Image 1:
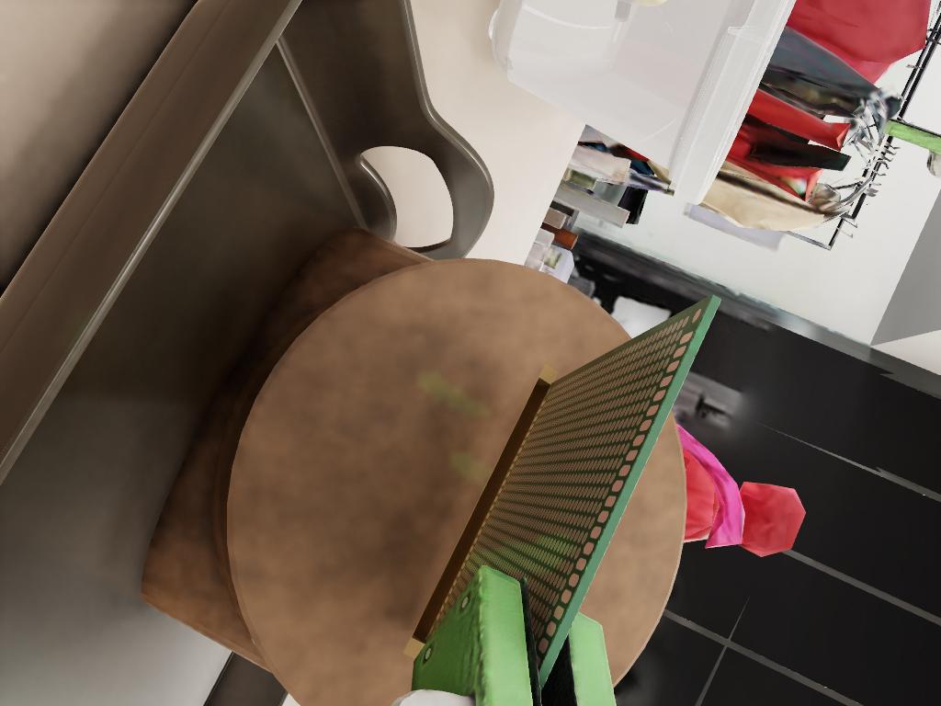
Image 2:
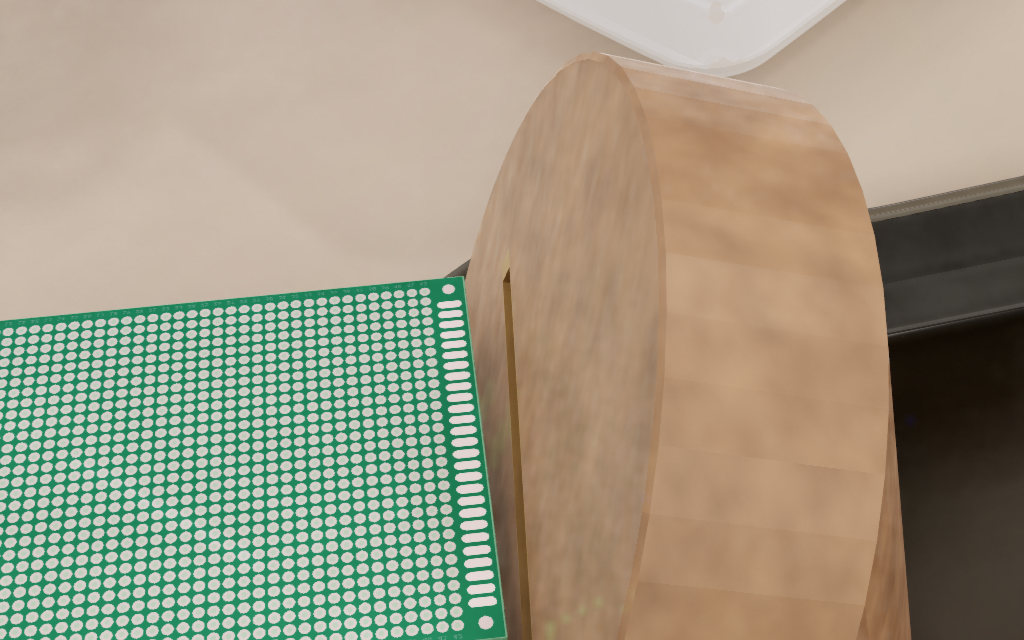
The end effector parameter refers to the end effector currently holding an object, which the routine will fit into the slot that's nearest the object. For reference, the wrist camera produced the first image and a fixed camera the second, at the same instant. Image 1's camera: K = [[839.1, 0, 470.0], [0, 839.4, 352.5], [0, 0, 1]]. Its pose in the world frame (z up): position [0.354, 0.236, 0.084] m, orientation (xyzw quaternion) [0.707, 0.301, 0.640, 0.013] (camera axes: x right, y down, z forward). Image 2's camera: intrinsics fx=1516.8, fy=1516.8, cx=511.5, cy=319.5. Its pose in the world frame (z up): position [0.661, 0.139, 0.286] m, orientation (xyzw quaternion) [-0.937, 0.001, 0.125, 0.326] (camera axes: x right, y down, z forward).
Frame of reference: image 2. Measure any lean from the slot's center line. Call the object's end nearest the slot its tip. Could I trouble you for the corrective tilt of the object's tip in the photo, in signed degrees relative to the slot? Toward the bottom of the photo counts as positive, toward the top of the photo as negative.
+13°

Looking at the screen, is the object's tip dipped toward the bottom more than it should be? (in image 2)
No

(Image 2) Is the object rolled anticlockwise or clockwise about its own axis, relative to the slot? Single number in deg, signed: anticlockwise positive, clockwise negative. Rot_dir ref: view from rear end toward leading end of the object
1

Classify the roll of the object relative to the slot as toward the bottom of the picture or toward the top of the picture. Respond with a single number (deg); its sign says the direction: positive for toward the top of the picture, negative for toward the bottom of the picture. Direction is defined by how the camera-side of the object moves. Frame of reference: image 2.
1

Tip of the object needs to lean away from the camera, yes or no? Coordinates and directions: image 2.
Yes

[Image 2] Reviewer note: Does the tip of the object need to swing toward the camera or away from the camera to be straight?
The tip needs to swing 12° away from the camera.
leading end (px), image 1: (492, 508)
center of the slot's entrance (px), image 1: (484, 505)
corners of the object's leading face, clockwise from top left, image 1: (551, 383), (556, 385), (430, 641), (425, 638)
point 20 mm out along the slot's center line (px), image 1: (515, 513)
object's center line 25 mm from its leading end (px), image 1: (506, 511)
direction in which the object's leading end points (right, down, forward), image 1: [-0.11, 0.15, 0.98]
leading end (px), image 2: (484, 442)
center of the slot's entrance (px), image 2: (516, 445)
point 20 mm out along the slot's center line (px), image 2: (410, 431)
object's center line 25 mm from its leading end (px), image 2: (347, 456)
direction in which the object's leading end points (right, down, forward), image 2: [0.99, -0.10, 0.06]
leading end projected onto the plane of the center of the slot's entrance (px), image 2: (515, 446)
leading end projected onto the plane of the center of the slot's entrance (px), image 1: (484, 505)
